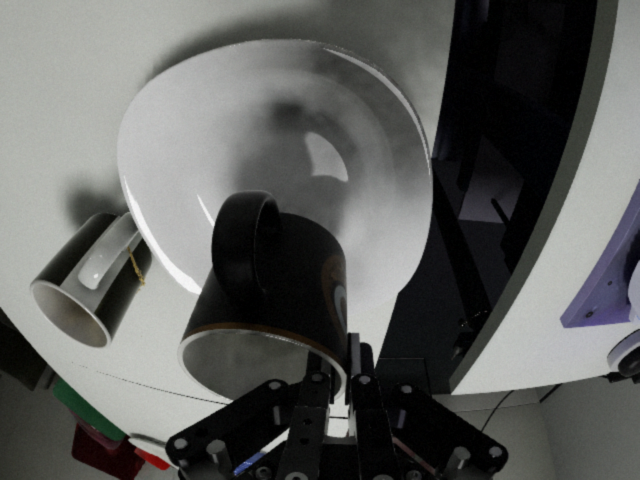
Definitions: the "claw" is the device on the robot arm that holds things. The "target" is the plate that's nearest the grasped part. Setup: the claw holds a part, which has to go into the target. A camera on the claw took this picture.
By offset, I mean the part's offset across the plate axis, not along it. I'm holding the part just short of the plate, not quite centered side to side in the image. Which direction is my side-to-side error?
Rightward.
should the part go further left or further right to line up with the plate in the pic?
further left
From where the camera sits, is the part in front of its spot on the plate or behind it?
behind
